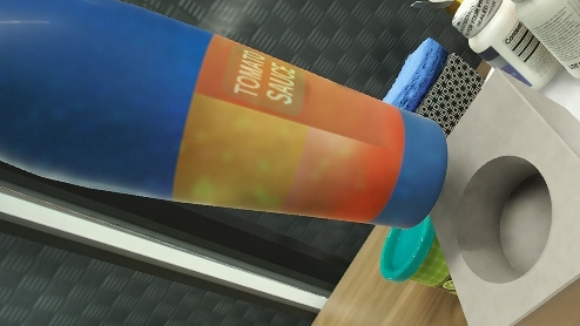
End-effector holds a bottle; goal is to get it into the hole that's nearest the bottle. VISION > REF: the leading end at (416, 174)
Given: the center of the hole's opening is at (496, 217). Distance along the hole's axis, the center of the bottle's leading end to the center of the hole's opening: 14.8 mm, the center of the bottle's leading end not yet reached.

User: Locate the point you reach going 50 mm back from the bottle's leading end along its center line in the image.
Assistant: (202, 120)
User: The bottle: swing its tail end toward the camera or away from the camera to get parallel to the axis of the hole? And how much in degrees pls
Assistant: away, 1°
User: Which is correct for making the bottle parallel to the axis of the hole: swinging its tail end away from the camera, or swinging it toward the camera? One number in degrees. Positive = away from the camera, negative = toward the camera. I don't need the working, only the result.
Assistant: 1
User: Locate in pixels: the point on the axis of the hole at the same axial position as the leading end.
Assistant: (453, 209)
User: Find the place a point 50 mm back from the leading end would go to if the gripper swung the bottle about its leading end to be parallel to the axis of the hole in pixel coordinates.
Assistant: (202, 121)
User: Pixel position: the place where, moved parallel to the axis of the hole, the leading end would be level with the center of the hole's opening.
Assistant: (455, 183)
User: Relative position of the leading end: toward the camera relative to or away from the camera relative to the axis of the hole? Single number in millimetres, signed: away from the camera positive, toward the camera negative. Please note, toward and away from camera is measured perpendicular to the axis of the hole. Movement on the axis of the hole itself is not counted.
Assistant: 21.2
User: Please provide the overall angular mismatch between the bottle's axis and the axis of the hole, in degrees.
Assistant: 1°
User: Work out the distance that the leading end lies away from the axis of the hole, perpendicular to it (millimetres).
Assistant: 22.4 mm
